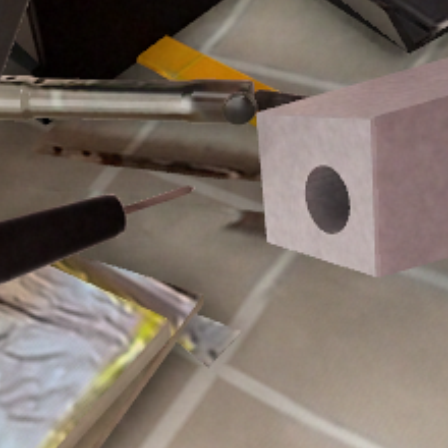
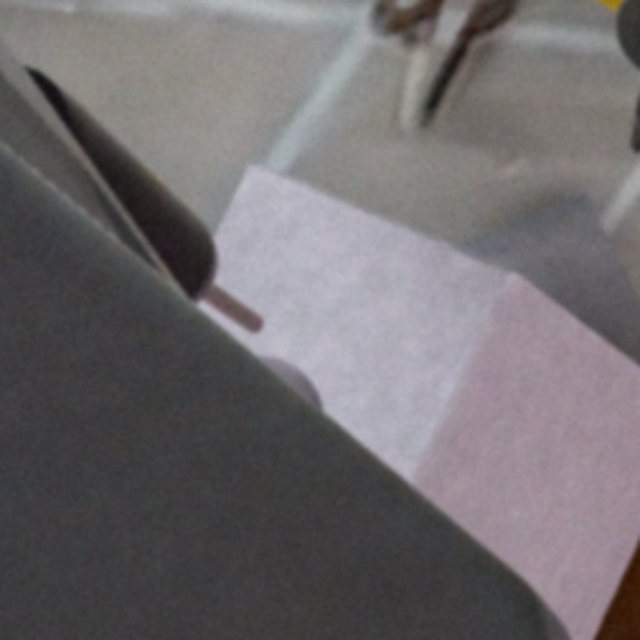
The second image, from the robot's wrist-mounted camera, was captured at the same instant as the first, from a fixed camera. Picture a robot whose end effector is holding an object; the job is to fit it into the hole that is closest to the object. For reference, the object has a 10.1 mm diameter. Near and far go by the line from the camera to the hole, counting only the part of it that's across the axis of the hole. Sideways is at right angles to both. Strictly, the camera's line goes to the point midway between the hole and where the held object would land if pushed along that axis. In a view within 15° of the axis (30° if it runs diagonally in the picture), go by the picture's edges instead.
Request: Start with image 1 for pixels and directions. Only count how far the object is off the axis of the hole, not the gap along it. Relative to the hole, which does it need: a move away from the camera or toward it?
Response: toward

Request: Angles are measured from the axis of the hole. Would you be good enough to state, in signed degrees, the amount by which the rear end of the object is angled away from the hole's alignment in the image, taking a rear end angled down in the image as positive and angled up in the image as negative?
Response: +2.5°

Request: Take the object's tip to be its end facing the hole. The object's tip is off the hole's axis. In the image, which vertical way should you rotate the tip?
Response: Down

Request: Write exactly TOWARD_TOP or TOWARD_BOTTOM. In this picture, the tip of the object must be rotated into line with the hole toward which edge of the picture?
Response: TOWARD_BOTTOM

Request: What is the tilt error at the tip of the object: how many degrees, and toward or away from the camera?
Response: 3.5° toward the camera

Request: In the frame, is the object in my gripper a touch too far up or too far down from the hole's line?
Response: up

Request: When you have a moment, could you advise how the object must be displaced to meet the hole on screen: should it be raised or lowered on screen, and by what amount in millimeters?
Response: Lowered, 7.9 mm
